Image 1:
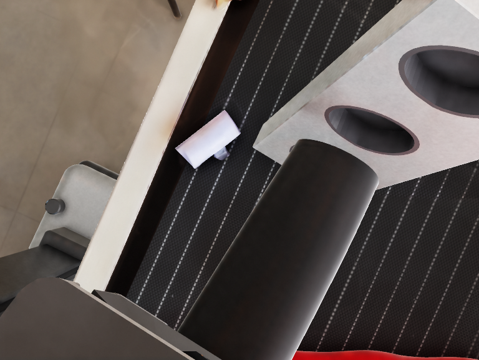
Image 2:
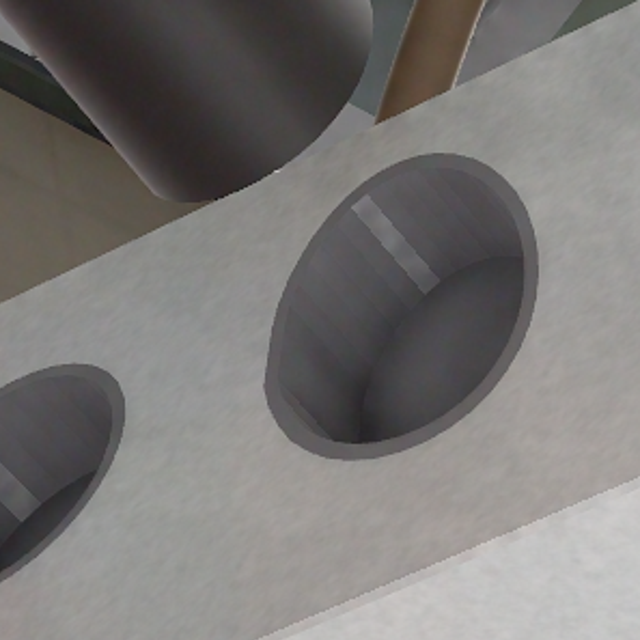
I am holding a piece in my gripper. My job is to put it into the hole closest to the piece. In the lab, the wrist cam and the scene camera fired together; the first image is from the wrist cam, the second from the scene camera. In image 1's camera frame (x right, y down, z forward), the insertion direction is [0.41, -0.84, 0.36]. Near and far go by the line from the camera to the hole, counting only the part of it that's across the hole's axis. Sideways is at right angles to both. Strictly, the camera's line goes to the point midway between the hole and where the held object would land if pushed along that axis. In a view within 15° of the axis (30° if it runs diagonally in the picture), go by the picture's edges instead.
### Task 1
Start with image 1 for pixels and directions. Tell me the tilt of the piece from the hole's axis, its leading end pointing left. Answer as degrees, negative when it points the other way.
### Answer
-7
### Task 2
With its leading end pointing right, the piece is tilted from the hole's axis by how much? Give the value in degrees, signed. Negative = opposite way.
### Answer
7
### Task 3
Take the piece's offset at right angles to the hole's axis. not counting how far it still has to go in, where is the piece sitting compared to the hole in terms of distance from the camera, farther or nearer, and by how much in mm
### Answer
nearer, 3.4 mm
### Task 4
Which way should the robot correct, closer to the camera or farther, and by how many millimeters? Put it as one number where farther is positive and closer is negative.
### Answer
+3.4 mm
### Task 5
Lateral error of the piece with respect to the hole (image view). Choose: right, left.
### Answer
Left
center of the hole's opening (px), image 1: [369, 131]
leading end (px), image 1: [337, 162]
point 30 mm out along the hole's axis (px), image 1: [352, 179]
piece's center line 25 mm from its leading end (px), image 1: [314, 203]
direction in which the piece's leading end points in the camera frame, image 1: [0.52, -0.79, 0.33]
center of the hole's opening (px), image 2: [402, 300]
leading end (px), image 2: [263, 84]
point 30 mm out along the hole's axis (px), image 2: [240, 111]
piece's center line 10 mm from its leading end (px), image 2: [206, 15]
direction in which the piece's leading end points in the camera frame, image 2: [0.56, 0.69, 0.46]
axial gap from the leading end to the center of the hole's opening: 25.5 mm
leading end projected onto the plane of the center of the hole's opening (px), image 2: [397, 243]
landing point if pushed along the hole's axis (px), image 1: [352, 121]
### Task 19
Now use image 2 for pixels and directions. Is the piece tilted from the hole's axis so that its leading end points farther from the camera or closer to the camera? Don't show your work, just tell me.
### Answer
closer
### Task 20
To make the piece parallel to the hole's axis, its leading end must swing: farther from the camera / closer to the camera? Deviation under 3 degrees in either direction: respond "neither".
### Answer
farther
